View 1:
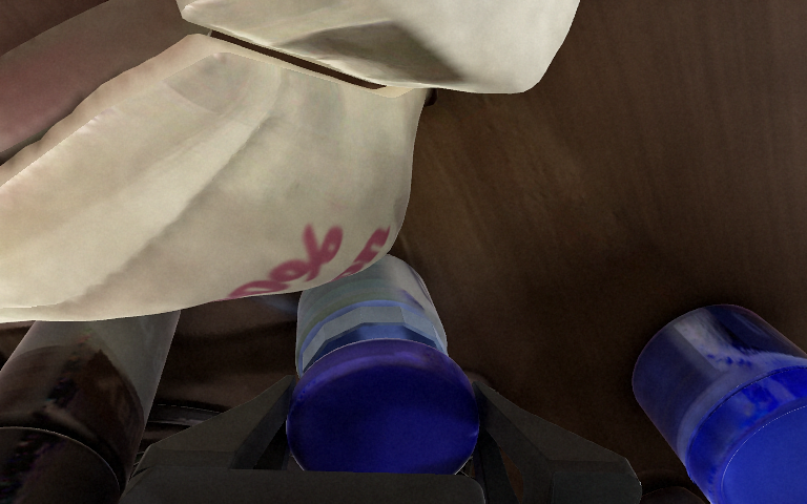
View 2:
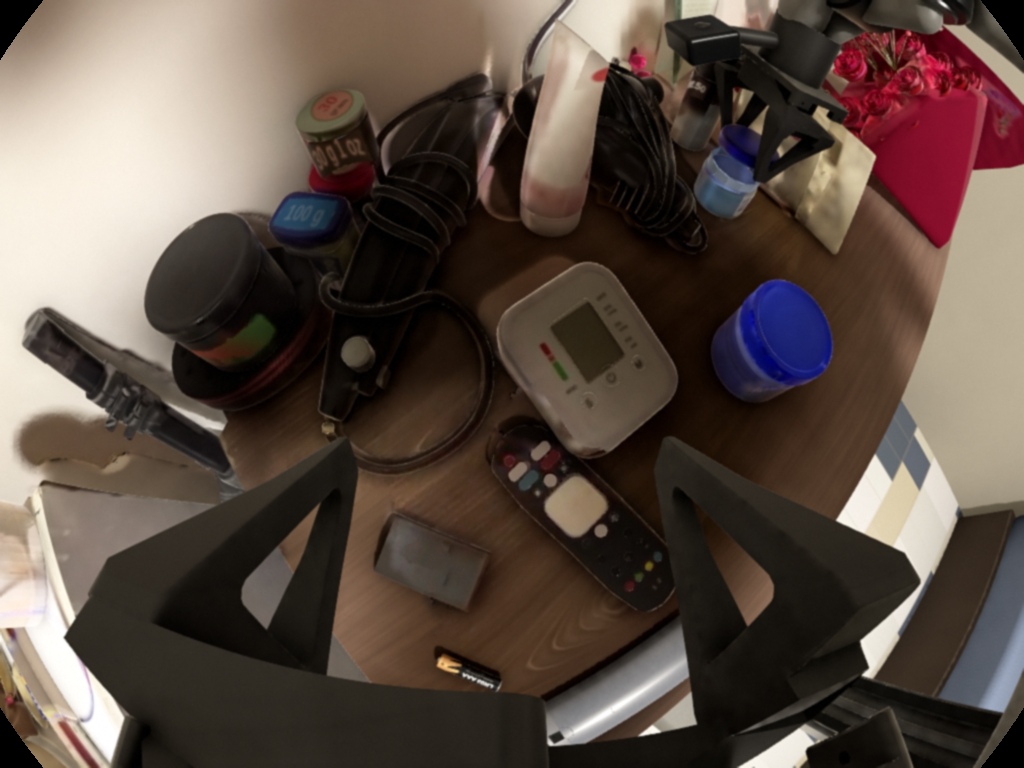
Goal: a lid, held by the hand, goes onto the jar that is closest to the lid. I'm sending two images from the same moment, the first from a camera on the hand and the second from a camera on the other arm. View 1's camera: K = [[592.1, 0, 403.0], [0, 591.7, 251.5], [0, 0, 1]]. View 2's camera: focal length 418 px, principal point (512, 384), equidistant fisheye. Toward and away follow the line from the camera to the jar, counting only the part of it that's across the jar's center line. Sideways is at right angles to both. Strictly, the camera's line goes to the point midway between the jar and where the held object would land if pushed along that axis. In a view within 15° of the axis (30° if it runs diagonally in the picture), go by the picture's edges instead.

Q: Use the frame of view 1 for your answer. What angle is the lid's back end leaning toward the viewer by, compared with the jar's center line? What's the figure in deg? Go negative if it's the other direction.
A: 2.0
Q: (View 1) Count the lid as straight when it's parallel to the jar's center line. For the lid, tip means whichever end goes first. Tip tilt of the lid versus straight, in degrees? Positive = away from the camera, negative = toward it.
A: +2.0°
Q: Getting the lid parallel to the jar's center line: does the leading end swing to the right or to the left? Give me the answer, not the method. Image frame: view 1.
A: left
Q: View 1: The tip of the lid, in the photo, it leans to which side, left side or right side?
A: right
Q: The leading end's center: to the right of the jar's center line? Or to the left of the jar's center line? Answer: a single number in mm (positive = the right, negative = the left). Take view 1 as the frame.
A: 0.8
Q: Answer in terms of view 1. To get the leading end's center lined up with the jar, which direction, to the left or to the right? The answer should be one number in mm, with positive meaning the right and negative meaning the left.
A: -0.8
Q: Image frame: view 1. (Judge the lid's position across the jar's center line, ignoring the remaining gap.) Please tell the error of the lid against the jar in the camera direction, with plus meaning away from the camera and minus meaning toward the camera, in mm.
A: -3.5 mm
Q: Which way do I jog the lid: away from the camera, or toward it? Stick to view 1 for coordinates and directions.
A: away
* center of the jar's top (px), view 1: (377, 384)
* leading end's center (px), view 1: (384, 408)
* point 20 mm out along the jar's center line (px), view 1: (385, 424)
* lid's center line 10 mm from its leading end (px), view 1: (385, 430)
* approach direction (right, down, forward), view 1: [-0.15, -0.46, 0.88]
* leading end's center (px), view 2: (747, 153)
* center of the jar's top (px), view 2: (737, 164)
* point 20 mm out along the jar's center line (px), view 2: (745, 149)
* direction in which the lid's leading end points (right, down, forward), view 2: [-0.01, 0.42, 0.91]
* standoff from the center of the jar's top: 16.3 mm
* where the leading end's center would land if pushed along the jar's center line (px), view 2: (740, 165)
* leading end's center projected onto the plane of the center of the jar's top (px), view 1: (378, 376)
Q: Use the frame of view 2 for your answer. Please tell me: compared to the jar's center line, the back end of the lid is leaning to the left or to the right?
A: left
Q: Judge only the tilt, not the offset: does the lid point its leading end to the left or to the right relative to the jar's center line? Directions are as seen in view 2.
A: right
